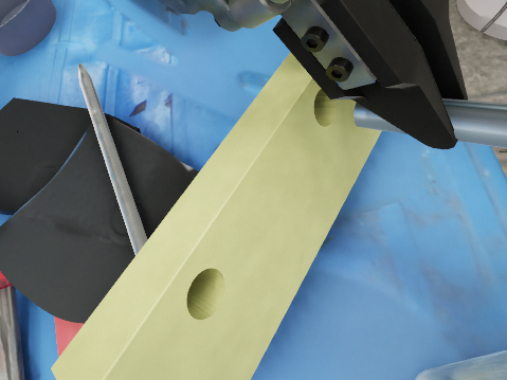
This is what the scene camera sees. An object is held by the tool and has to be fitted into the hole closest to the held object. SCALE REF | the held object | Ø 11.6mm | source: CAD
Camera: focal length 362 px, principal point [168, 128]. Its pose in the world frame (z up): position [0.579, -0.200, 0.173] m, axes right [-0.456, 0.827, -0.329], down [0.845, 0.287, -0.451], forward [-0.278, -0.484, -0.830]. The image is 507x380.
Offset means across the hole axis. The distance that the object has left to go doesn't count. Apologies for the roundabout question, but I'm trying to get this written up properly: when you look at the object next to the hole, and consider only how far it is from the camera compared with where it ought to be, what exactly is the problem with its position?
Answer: It's too far from the camera
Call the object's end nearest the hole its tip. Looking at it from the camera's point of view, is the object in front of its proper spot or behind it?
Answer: behind
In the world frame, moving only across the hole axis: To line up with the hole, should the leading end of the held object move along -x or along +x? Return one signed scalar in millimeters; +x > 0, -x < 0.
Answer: +1.4
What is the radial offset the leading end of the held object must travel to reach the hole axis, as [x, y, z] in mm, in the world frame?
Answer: [1.4, -1.8, 3.4]
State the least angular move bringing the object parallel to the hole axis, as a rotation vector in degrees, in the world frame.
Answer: [8, -1, 2]
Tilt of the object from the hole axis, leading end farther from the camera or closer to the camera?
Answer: closer
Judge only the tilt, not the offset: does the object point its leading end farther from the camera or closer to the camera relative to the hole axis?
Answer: closer
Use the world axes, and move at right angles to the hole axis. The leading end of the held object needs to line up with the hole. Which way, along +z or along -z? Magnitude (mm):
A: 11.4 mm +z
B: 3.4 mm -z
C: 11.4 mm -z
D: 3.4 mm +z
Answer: D
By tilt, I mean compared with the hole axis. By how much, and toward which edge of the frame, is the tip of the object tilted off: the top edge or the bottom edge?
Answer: 6° toward the top edge
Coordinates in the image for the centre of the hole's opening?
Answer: [325, 107]
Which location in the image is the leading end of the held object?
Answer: [361, 109]
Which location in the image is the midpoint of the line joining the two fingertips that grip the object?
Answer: [457, 136]
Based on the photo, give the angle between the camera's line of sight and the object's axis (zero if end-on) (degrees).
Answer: 69
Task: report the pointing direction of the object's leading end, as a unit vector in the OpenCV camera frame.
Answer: [-0.65, -0.15, 0.75]
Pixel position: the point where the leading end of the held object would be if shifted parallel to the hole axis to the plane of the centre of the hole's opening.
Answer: [331, 109]
